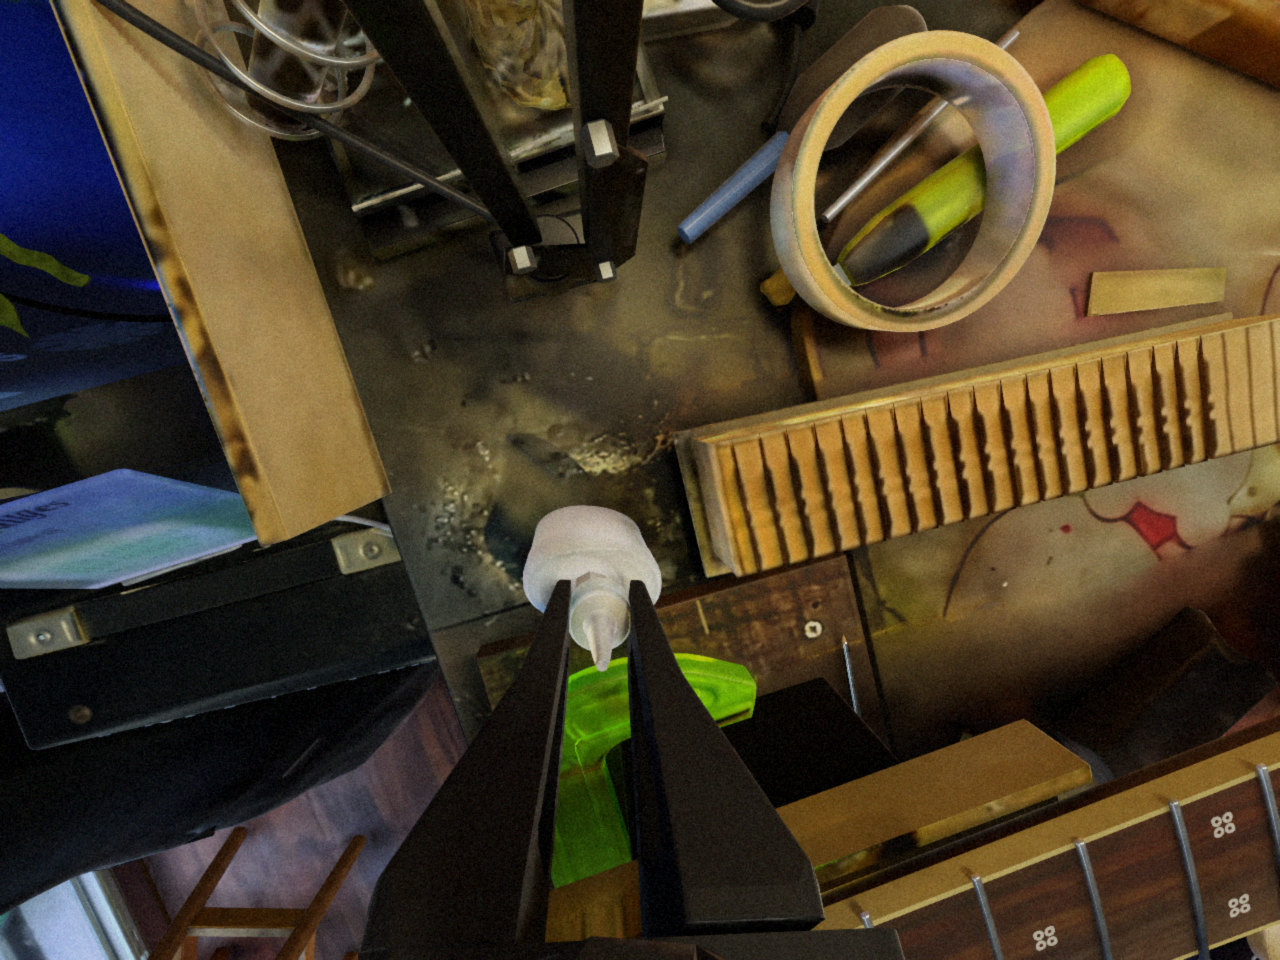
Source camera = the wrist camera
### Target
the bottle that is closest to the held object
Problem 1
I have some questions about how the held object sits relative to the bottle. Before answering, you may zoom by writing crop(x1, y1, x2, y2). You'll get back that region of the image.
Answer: crop(490, 520, 680, 710)
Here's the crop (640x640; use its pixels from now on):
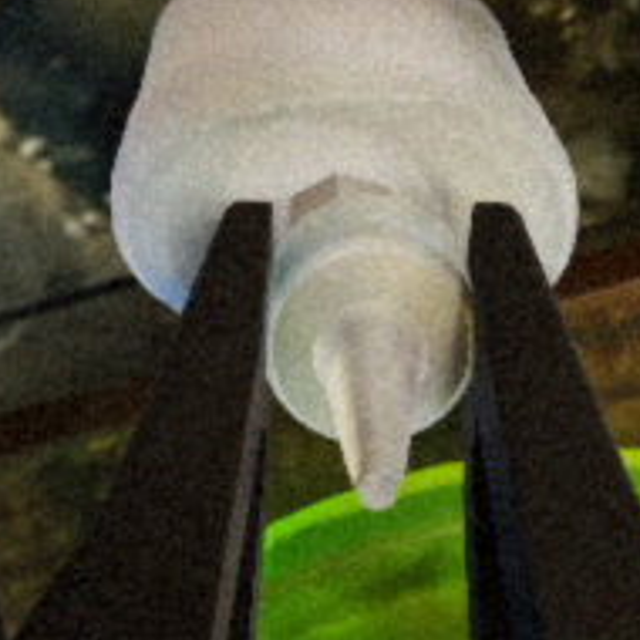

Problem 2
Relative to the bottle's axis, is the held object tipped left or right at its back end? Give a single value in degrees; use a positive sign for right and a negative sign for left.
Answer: -1

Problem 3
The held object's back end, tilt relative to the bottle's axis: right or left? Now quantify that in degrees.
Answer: Left, 1°

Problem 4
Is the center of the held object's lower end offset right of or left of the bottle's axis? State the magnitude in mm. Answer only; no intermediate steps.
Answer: Right, 2 mm

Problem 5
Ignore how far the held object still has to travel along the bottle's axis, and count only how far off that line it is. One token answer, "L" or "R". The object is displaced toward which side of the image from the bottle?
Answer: R

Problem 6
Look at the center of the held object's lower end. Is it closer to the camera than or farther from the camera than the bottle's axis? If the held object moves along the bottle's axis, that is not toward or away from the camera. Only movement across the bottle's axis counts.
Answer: Closer
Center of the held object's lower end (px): [368, 294]
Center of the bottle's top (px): [345, 267]
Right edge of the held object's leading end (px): [471, 285]
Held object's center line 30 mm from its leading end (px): [376, 454]
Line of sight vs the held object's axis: 19°
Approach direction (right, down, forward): [-0.10, -0.13, 0.99]
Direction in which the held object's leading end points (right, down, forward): [-0.09, -0.12, 0.99]
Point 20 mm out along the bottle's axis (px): [349, 355]
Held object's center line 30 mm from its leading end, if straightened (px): [382, 459]
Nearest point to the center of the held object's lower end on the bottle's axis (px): [348, 331]
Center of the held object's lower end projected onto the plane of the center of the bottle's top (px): [363, 233]
